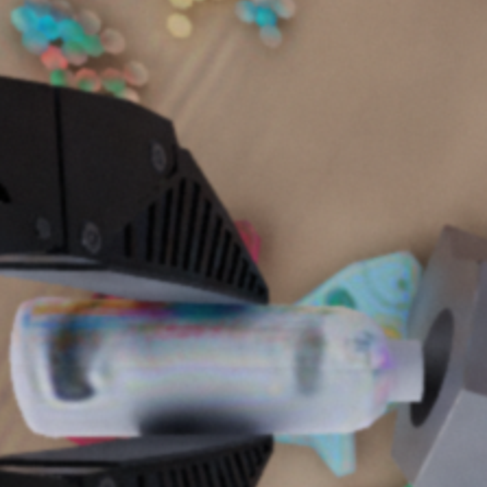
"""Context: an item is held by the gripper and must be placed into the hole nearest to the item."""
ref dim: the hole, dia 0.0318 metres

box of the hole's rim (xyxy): [410, 307, 453, 427]
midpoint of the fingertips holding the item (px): (215, 369)
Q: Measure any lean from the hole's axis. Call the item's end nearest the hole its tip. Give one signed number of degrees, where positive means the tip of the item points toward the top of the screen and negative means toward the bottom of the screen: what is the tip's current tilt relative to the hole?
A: 15.9
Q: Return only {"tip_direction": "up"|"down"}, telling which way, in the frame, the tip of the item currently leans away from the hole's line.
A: {"tip_direction": "up"}
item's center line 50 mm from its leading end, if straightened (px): (210, 310)
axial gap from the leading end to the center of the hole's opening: 3.4 mm
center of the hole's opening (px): (430, 367)
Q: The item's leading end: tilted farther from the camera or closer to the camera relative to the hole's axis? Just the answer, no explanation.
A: closer
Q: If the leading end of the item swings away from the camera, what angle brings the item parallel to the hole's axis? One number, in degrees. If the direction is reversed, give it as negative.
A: 4.8
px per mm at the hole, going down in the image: 3.9
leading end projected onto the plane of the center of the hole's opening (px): (431, 374)
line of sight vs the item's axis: 82.1°
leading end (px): (419, 371)
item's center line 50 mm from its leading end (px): (206, 369)
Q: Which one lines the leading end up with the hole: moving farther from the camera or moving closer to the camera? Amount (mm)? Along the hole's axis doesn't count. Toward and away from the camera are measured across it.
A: Hard to tell from this view: somewhere between 5.0 mm closer and 5.0 mm farther. I'd look again from closer, or from another side.
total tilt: 16.6°
